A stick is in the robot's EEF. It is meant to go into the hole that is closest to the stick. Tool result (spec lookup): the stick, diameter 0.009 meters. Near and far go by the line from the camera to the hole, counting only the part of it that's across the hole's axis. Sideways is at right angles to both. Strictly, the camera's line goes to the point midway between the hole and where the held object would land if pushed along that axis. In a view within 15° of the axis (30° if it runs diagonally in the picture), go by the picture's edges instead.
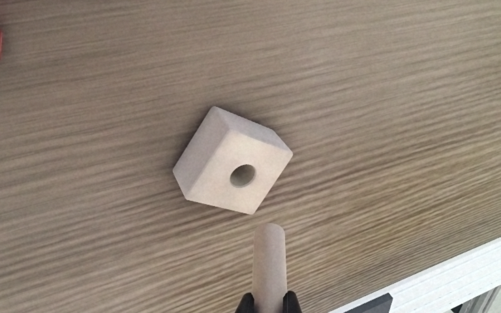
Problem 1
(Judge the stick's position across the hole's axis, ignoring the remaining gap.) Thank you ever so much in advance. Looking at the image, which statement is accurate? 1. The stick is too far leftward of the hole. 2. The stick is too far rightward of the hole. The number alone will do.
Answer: 1
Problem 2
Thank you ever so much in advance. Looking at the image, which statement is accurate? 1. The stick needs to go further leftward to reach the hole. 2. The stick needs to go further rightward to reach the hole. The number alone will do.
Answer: 2
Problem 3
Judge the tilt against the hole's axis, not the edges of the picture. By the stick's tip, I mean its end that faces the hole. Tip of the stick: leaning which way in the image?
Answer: Right
